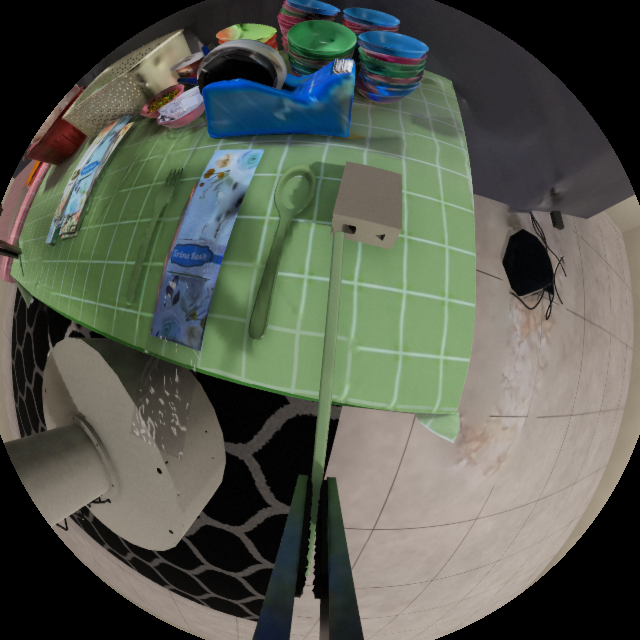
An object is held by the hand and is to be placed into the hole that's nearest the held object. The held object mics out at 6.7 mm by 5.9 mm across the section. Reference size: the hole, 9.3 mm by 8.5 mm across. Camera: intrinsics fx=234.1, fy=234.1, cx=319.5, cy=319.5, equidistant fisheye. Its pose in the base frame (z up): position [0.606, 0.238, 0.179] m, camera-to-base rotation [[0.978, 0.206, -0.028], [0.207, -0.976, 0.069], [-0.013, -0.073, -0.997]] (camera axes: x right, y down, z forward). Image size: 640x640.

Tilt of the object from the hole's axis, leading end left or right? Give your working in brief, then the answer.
Leading end at (339, 233)
50 mm back along its center line: (333, 308)
If it were straight, that would be at (322, 309)
The difference has a component of 10.4 px right
At about 1.97 px/mm, that's 10.4 / 1.97 = 5.3 mm
Its back end leans asin(5.3 / 50) = 6° that way, so its leading end points left
Final answer: Left

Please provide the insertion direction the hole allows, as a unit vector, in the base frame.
[0.00, 0.97, -0.23]

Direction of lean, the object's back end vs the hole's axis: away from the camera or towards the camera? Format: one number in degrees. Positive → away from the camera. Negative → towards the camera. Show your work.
If it were straight, the object would be seen about 51° from end-on
It's seen about 47° from end-on
Its back end leans 51 - 47 = 4° towards the camera, so its leading end points away from the camera
Final answer: -4

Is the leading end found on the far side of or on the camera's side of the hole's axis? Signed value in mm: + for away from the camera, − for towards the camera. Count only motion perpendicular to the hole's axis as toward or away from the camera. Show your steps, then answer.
Leading end at (339, 233), hole at (348, 229)
Gap along the axis ≈ 8.2 mm
Pushed straight in, it lands at (341, 224)
Its miss has a component of 3.5 px towards the camera
Scale that way ≈ 1.0 px/mm
Offset = 3.5 / 1.0 = 3.5 mm
Final answer: -3.5

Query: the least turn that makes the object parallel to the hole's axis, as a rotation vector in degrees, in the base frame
[4, -1, -6]

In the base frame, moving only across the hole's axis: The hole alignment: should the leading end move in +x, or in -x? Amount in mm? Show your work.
Move right ≈ 5.3 mm, along [1.00, 0.00, -0.01]
Move away from the camera ≈ 3.5 mm, along [-0.01, -0.23, -0.97]
x: 5.3 × 1.0 + 3.5 × -0.01 = 5.3 mm
Final answer: 5.3 mm +x

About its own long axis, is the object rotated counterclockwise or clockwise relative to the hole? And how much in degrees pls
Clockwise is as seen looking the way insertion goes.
Unclear from this view: probably between 2° clockwise and 34° counterclockwise. A closer look or another angle would help.
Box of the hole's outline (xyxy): [341, 224, 356, 234]
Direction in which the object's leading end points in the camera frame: [0.10, -0.93, 0.36]
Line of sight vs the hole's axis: 50°
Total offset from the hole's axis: 6.3 mm
